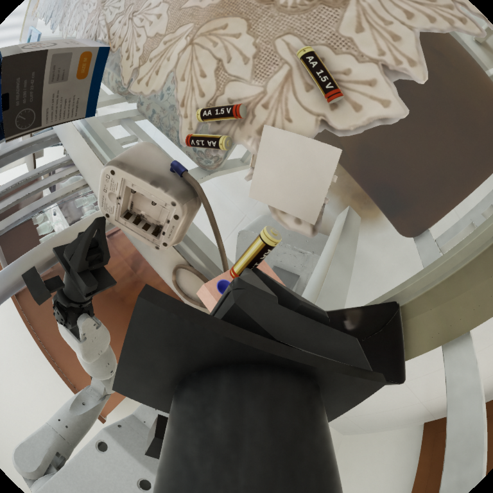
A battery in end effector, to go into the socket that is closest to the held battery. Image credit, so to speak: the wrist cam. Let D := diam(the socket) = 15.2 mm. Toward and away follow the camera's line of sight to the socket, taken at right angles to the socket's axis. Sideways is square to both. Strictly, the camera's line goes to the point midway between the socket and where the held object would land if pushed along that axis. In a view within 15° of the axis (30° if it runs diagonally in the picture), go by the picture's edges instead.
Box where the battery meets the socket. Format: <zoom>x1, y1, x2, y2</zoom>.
<zoom>190, 220, 300, 330</zoom>
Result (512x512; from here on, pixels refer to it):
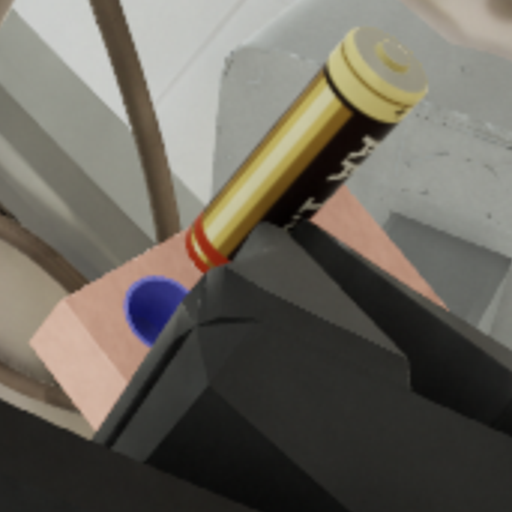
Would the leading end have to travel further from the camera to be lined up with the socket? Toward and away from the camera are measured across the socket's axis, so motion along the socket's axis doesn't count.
Yes
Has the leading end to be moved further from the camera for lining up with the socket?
Yes
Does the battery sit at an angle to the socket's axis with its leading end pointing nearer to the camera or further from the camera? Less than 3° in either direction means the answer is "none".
Nearer
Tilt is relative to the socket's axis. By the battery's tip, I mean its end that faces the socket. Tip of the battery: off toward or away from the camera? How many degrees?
Toward, 7°
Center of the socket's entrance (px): (164,314)
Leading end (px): (219,256)
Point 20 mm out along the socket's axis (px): (211,264)
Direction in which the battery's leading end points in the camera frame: [-0.53, 0.65, 0.55]
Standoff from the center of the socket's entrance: 29.9 mm
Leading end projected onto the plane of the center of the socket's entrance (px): (146,333)
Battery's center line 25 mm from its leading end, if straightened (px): (294,175)
